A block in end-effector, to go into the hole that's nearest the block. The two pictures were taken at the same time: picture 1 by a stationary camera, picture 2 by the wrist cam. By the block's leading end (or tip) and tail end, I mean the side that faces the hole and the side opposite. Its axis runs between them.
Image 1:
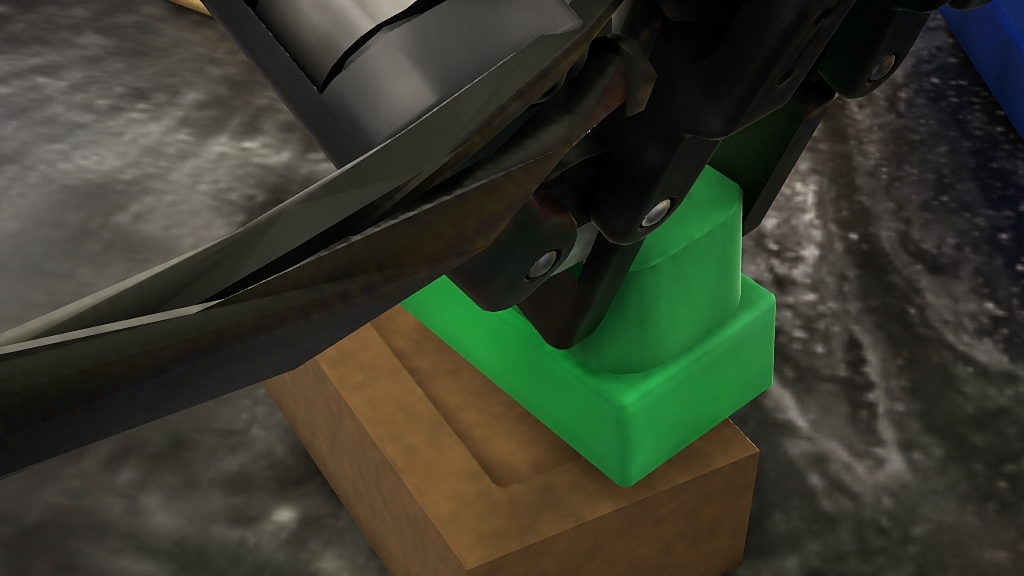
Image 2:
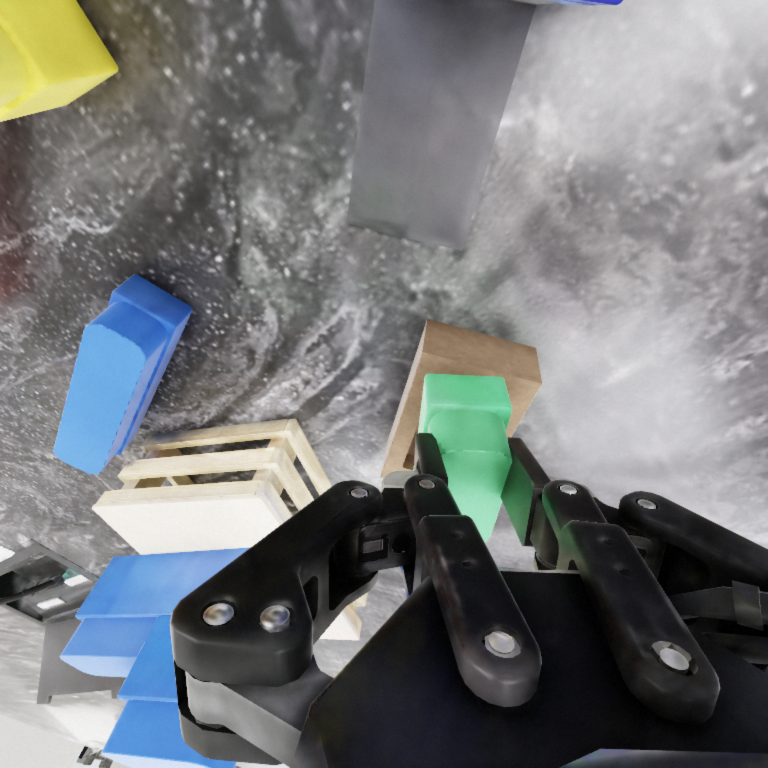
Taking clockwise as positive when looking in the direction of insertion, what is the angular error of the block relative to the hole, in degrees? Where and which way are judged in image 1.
-10°
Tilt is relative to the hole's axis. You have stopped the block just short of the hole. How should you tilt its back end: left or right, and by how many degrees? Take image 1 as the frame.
Right, 6°
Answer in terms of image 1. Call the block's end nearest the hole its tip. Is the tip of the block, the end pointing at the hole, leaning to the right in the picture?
Yes
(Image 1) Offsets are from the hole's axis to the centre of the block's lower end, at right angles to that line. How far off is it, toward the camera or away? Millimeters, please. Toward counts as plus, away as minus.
+14.8 mm
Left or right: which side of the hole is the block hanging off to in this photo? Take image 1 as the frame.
right
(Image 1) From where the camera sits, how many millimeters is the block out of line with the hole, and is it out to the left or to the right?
12.3 mm, to the right
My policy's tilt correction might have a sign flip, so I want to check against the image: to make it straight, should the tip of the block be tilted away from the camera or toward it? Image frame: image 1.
The tip should be tilted toward the camera.
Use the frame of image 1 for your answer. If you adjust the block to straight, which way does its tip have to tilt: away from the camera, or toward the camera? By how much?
Toward the camera, 4 degrees
